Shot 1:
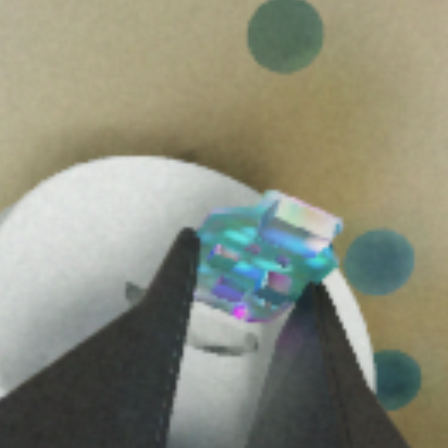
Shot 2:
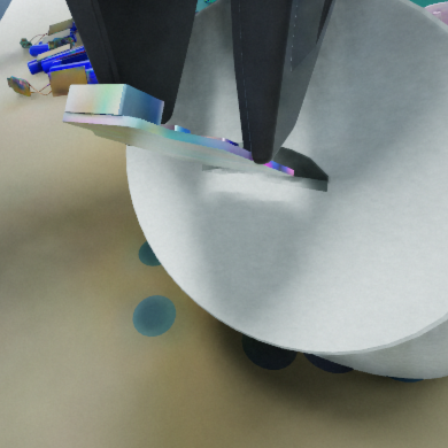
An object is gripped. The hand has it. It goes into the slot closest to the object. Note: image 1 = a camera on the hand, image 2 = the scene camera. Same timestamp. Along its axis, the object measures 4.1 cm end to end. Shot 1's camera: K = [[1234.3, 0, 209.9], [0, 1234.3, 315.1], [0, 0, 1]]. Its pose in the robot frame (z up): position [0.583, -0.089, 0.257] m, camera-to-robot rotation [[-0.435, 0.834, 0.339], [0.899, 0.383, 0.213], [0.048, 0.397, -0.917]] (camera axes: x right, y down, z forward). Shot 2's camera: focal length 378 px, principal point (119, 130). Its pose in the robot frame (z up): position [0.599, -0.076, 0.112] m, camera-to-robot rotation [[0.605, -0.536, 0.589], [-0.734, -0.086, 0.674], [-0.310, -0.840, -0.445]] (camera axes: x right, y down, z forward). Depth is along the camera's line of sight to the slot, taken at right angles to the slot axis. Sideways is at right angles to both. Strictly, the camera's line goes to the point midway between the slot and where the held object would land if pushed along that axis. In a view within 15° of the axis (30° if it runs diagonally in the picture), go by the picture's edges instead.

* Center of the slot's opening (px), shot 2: (258, 161)
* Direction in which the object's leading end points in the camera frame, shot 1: [-0.34, 0.32, 0.88]
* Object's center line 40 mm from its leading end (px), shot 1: (306, 210)
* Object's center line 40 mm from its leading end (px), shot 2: (93, 115)

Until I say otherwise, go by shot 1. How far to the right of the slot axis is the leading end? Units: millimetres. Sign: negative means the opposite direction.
0
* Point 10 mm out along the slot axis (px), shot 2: (236, 165)
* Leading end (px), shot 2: (241, 165)
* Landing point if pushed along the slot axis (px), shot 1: (192, 326)

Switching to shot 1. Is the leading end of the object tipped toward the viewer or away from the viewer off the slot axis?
Away
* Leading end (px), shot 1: (209, 305)
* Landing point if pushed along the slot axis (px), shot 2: (257, 162)
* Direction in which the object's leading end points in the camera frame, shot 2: [0.64, 0.20, 0.74]
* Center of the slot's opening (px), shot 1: (190, 326)

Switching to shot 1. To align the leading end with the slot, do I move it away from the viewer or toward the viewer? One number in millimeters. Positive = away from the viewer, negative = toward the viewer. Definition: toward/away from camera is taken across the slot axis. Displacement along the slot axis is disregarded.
0
